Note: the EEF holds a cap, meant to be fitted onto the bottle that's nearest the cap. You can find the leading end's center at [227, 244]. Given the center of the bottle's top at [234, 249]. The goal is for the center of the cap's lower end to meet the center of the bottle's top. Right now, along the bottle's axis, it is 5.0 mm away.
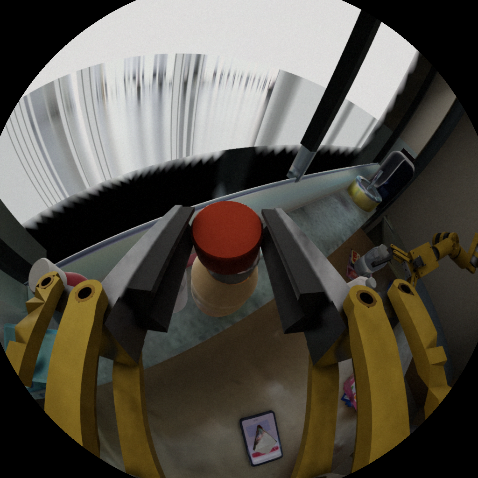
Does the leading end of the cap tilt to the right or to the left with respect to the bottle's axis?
right
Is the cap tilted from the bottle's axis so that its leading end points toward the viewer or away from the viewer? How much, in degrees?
4° away
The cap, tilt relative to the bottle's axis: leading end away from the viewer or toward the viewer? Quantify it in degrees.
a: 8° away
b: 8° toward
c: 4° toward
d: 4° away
d
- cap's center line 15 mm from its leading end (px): [227, 231]
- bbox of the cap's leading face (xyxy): [195, 219, 258, 274]
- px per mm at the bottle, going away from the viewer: 1.3
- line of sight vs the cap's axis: 29°
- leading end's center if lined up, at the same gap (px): [236, 245]
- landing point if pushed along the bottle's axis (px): [226, 248]
